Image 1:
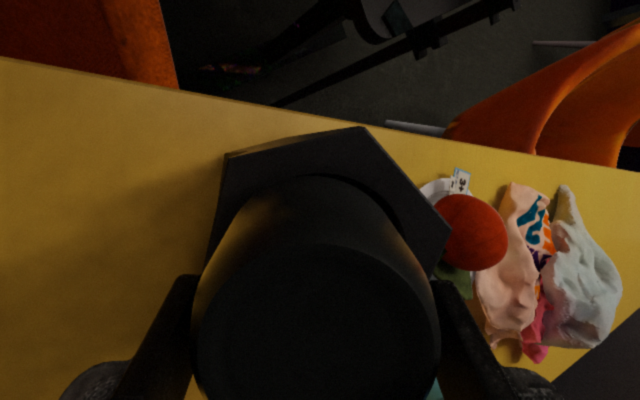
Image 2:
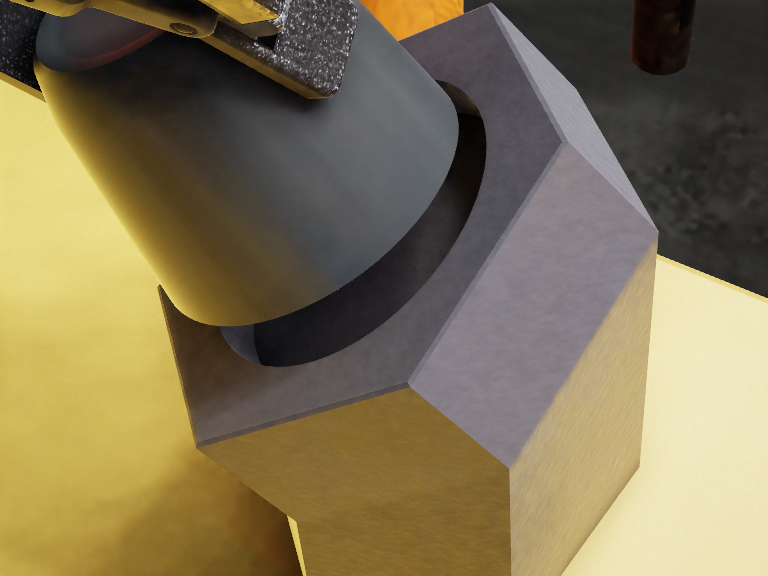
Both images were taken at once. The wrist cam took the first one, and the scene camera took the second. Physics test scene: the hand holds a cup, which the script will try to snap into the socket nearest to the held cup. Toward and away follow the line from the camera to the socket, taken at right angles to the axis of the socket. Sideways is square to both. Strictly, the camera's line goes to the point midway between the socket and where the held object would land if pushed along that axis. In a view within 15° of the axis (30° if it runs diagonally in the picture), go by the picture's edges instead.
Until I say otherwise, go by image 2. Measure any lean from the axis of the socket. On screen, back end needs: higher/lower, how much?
Lower, 9°
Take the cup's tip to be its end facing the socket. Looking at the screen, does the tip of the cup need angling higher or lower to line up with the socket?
Higher
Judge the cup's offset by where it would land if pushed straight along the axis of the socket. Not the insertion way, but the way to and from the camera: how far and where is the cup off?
3.5 mm too far from the camera
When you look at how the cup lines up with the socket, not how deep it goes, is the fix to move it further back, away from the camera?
No
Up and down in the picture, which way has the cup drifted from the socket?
Down
